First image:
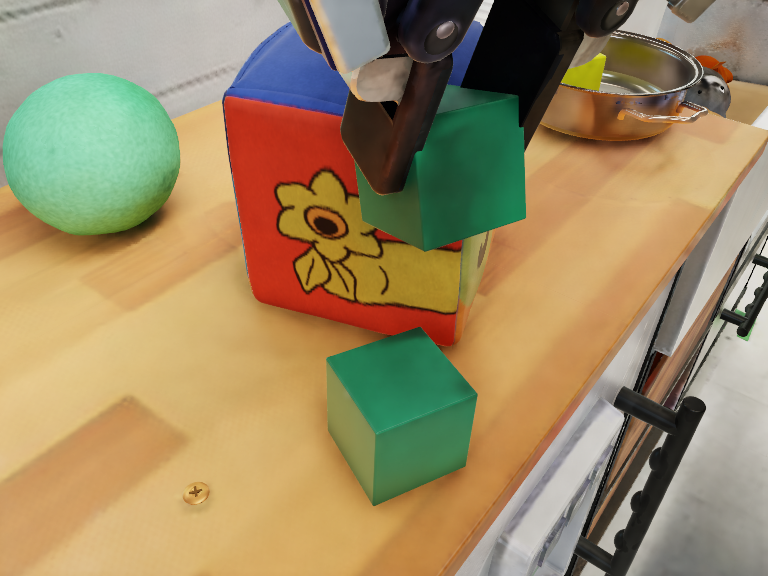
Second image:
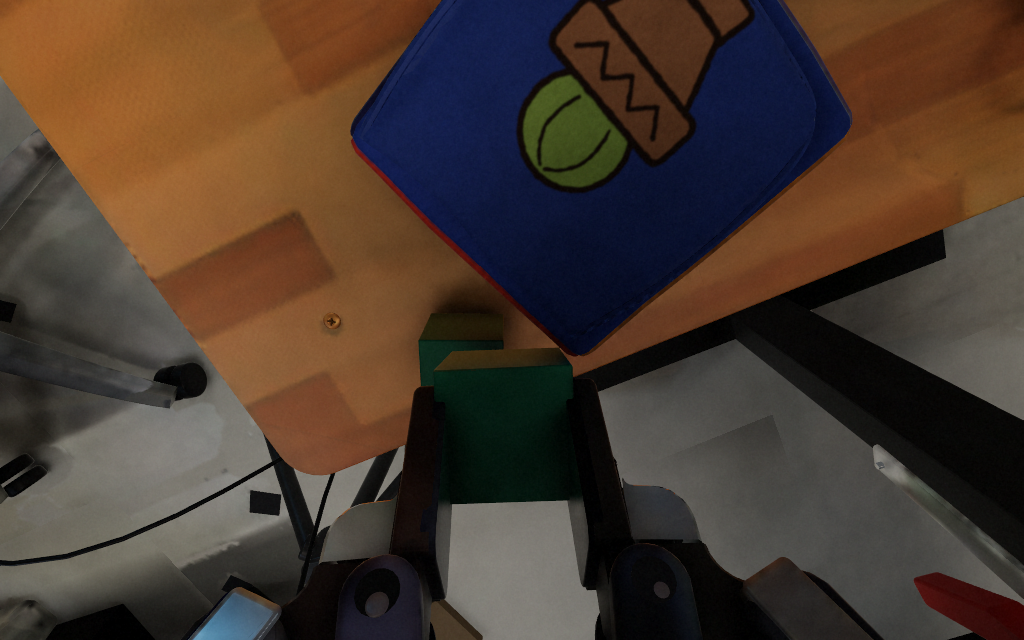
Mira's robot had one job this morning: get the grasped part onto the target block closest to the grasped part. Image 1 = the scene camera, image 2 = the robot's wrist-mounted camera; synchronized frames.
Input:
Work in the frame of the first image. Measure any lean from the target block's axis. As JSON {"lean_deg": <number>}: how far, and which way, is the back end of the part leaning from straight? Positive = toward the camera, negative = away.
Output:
{"lean_deg": -13}

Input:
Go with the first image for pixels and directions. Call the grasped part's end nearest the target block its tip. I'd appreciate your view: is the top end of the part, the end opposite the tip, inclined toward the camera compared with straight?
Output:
No

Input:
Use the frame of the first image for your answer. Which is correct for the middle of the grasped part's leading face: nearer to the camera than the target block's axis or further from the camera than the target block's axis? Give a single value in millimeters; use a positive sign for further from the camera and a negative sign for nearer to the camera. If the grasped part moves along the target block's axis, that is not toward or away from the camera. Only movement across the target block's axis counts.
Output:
+18.1

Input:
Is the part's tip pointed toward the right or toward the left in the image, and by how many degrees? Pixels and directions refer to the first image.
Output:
Toward the right, 9°

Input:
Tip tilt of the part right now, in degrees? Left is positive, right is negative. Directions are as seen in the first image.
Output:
-9°

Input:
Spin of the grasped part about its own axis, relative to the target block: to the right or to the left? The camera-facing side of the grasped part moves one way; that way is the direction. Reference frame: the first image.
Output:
Right

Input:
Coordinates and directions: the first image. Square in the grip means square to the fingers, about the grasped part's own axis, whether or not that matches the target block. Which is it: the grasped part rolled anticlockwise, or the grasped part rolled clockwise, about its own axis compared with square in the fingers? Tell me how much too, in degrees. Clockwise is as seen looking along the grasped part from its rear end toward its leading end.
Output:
0 degrees

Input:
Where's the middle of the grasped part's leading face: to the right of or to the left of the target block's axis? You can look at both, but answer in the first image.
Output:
Right

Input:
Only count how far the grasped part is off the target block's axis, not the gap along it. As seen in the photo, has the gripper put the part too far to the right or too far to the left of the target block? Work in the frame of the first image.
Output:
It has put it too far to the right.

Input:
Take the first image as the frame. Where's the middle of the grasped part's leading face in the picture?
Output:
[441, 220]

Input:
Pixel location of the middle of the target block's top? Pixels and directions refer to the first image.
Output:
[400, 374]

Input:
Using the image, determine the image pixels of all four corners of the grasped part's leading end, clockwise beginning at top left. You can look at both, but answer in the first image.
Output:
[361, 221], [455, 194], [527, 219], [424, 253]

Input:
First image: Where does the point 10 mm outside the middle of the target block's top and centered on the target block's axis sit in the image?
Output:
[402, 346]

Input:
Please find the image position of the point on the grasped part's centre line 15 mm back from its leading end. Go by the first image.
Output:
[437, 160]

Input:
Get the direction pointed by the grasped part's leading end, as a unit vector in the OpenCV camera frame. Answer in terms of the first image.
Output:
[0.11, 0.90, 0.42]

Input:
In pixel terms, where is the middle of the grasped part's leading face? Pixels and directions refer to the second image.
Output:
[507, 402]

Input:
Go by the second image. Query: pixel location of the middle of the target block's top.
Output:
[461, 378]

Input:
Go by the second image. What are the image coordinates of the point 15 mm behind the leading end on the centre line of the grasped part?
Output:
[506, 417]

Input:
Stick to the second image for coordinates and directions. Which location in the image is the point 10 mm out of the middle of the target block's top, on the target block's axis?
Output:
[459, 392]

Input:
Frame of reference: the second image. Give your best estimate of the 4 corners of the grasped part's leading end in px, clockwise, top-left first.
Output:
[451, 351], [559, 347], [562, 453], [456, 456]

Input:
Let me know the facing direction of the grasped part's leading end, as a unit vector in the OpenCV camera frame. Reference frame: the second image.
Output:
[0.00, -0.07, 1.00]

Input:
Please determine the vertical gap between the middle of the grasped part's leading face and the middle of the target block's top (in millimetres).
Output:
36.3

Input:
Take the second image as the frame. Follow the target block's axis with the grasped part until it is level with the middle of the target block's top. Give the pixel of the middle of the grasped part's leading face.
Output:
[507, 349]

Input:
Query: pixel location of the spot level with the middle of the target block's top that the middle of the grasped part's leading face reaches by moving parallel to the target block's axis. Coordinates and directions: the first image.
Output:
[430, 331]

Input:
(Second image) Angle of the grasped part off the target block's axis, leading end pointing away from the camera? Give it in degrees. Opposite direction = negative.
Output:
+15
